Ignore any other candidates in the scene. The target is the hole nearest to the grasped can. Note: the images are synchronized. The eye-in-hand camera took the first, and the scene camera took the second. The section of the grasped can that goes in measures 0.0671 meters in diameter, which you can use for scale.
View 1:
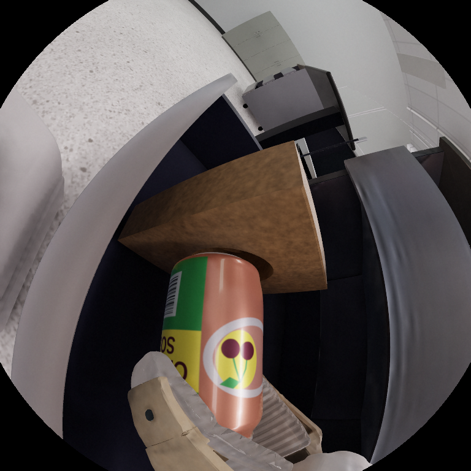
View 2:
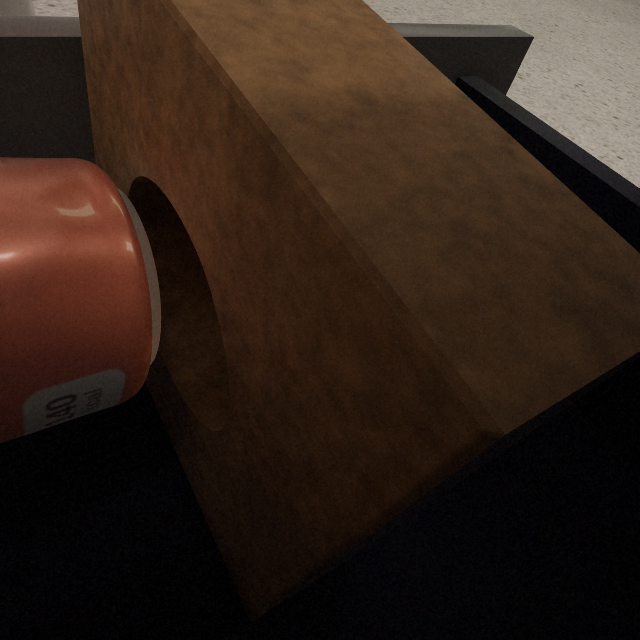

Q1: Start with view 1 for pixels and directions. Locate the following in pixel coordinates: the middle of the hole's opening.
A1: (231, 268)
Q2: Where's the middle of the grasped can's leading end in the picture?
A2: (216, 269)
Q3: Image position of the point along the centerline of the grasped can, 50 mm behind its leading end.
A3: (212, 334)
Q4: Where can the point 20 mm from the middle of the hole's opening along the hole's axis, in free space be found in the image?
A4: (227, 291)
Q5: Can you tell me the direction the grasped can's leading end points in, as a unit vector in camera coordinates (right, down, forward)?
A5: [0.01, -0.80, 0.60]
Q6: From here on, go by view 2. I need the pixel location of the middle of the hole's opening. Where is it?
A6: (172, 307)
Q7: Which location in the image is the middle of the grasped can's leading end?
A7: (126, 279)
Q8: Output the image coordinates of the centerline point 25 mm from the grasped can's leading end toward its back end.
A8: (25, 294)
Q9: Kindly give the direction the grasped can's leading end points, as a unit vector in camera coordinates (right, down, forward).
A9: [0.78, -0.20, 0.60]
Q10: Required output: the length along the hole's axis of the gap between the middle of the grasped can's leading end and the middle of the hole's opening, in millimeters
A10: 7.2 mm
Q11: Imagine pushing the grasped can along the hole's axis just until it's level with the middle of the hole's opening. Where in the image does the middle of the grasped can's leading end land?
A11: (151, 273)
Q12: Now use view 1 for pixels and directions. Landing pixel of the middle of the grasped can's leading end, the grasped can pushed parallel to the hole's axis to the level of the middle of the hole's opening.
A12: (218, 260)
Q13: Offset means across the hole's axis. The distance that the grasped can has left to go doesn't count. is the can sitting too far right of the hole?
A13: no
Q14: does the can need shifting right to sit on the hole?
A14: yes
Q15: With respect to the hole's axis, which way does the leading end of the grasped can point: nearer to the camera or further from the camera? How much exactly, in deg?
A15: further, 5 degrees
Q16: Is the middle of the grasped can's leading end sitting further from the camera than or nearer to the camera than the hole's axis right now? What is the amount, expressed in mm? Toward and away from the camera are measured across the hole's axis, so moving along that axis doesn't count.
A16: nearer, 10.9 mm
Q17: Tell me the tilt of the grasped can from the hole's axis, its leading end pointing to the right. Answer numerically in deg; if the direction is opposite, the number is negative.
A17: -7
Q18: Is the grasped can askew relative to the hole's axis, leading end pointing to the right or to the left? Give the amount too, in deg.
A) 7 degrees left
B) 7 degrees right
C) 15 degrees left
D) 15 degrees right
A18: A
